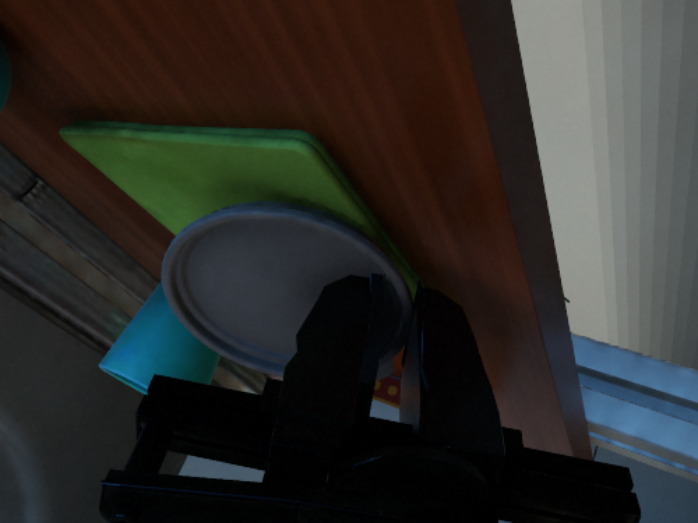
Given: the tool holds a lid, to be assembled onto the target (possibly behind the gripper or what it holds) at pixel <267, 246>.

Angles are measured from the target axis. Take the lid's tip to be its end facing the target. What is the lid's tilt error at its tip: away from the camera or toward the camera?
The tip is off by 25° away from the camera.
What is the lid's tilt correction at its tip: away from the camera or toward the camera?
The tip needs 25° toward the camera.
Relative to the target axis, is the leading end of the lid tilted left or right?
Left
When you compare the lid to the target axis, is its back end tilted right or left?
Right
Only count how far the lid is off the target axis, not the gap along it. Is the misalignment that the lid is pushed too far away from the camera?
No
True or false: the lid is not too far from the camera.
True
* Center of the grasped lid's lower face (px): (289, 285)
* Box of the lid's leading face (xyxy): [178, 200, 405, 355]
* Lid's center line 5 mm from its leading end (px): (285, 300)
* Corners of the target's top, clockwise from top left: (45, 128), (299, 147), (485, 363), (249, 298)
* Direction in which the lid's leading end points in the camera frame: [0.19, -0.61, 0.77]
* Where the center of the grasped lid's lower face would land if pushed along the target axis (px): (311, 240)
